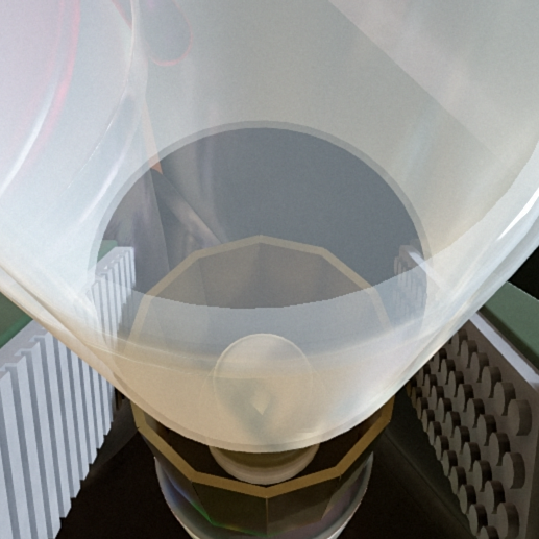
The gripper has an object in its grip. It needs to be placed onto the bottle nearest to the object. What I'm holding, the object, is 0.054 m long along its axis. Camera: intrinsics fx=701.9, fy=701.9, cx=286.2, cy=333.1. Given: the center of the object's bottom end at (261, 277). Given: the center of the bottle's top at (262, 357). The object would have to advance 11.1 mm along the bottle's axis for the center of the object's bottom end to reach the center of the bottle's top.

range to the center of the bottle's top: 10.3 cm
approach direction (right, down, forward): [-0.03, 0.39, 0.92]
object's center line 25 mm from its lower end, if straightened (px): (260, 164)
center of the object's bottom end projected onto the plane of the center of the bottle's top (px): (261, 311)
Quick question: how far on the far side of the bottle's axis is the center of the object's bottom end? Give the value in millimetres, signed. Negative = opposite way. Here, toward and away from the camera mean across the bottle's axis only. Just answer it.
7.3
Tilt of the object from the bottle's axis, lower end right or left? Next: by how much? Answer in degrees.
0.6 degrees right
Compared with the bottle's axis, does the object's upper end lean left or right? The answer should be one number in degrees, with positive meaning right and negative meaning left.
-0.6
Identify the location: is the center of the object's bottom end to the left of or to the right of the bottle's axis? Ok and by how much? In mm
0.0 mm
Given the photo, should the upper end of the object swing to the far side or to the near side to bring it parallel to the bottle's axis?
far side
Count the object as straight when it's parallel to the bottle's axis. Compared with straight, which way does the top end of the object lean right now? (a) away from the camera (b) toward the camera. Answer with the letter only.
b
